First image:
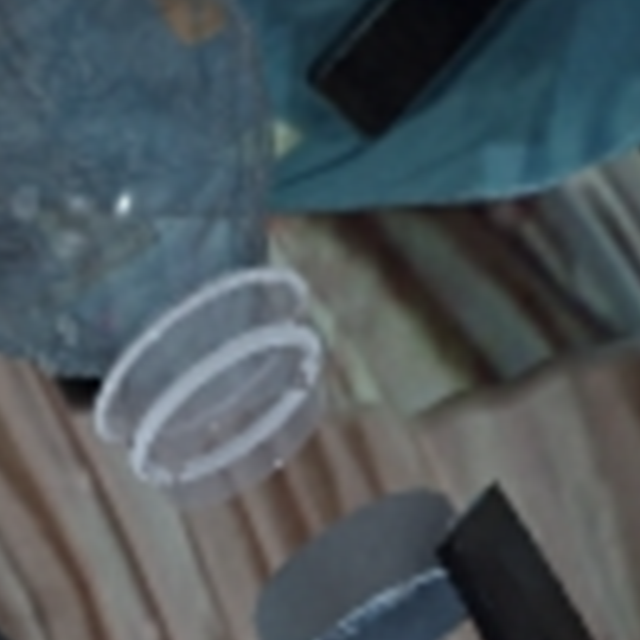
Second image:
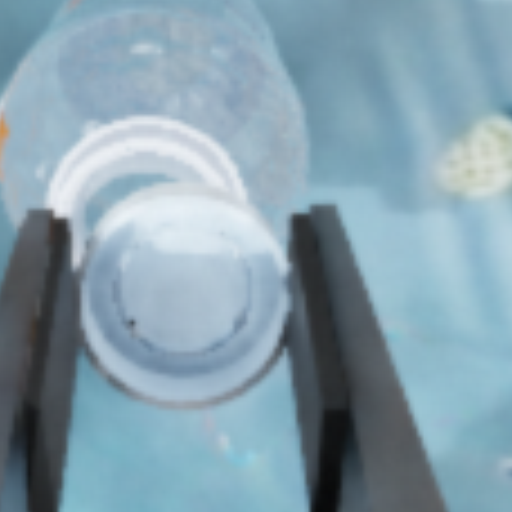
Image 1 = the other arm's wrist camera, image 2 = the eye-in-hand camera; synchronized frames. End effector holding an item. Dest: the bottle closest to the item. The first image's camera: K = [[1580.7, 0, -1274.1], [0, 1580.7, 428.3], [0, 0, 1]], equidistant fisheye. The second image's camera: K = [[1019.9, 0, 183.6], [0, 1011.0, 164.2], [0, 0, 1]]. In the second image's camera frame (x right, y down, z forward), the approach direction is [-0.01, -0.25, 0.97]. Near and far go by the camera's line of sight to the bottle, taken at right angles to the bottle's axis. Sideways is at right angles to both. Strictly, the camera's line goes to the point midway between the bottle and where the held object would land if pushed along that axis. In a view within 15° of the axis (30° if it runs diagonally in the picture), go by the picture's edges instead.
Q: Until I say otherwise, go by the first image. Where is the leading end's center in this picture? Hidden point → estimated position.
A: (352, 562)

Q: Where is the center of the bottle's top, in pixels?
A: (248, 447)

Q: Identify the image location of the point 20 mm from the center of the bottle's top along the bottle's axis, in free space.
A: (307, 570)

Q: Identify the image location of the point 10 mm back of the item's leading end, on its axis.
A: (378, 627)

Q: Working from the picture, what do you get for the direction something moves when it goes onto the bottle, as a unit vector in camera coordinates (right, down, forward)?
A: [0.01, -0.80, 0.60]

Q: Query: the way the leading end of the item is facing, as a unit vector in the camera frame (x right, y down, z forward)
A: [0.10, -0.79, 0.60]

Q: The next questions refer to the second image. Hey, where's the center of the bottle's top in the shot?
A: (145, 238)

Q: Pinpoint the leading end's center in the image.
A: (183, 282)

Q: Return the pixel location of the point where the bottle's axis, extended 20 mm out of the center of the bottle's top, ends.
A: (141, 277)

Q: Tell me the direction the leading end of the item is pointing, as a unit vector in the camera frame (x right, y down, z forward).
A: [0.00, -0.17, 0.99]

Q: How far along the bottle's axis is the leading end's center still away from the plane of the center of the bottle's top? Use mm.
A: 23.4 mm

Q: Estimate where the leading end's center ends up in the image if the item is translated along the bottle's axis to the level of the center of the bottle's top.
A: (182, 236)

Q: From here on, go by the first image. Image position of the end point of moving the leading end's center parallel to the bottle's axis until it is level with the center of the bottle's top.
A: (280, 416)

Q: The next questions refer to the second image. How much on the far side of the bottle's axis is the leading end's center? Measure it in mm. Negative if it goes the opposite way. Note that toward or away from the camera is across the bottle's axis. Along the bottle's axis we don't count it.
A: -0.7

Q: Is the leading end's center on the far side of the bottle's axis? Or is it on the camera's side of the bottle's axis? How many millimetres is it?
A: Camera's side, 0.7 mm

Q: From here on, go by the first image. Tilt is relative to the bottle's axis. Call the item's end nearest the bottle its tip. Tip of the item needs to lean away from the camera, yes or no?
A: No

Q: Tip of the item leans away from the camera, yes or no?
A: Yes
